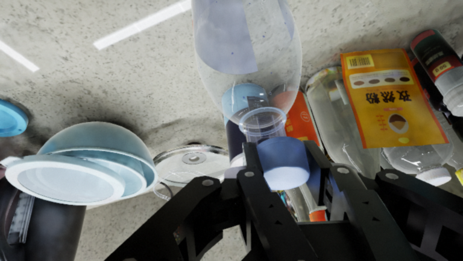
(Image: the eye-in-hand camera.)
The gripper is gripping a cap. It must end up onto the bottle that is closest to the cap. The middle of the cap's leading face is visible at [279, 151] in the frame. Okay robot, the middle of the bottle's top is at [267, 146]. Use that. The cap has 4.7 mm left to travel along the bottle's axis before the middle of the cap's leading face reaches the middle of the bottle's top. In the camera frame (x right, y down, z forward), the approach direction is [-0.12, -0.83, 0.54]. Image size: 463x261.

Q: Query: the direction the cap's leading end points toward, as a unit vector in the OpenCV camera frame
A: [-0.03, -0.79, 0.61]
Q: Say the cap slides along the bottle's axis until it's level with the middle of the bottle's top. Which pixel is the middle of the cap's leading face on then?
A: [277, 144]
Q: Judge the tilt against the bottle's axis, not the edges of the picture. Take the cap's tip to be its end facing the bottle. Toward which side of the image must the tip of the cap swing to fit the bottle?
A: Left
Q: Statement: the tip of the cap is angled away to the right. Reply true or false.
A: true
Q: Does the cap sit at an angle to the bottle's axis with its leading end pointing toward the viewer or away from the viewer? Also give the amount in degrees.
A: 5 degrees away
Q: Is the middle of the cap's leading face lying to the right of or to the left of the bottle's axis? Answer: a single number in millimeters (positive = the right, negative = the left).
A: 5.9
